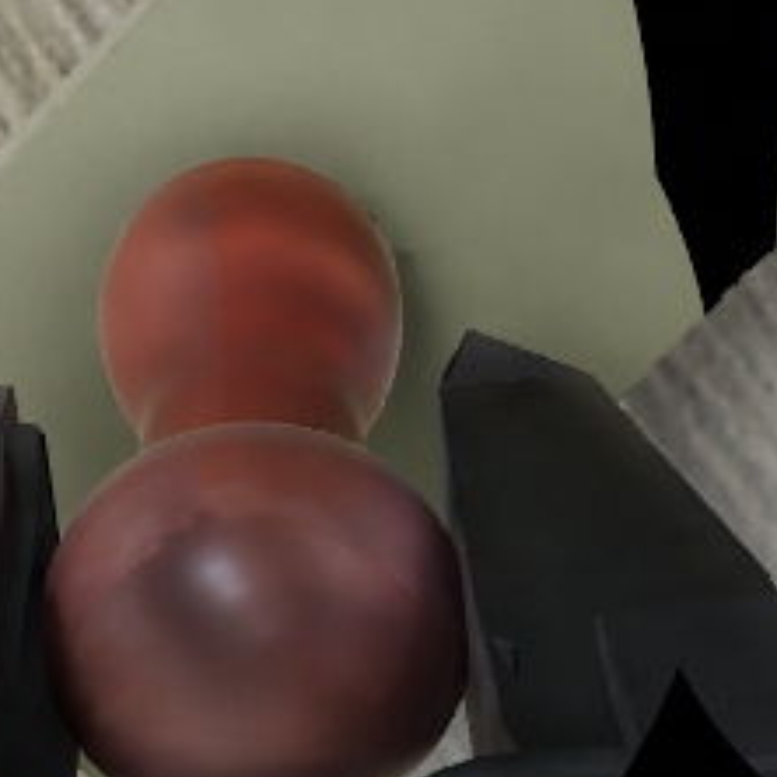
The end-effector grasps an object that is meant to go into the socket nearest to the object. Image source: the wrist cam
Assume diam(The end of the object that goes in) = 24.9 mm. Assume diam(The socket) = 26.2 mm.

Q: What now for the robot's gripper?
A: Swing the object's tail end 16° toward the top of the picture, pivoting on its leading end. Move the object 4 mm toward the bottom of the picture. Then push it straight in.
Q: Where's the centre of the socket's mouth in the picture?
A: (252, 304)
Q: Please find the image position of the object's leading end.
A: (249, 279)
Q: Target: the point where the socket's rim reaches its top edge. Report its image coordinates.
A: (253, 157)
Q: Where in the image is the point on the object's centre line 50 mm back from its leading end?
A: (256, 658)
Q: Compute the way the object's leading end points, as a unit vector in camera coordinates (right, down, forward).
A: [0.01, -0.38, 0.92]
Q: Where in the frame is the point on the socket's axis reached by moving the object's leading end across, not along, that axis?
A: (253, 321)
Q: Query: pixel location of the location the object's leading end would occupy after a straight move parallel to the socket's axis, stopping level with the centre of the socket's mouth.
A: (248, 264)
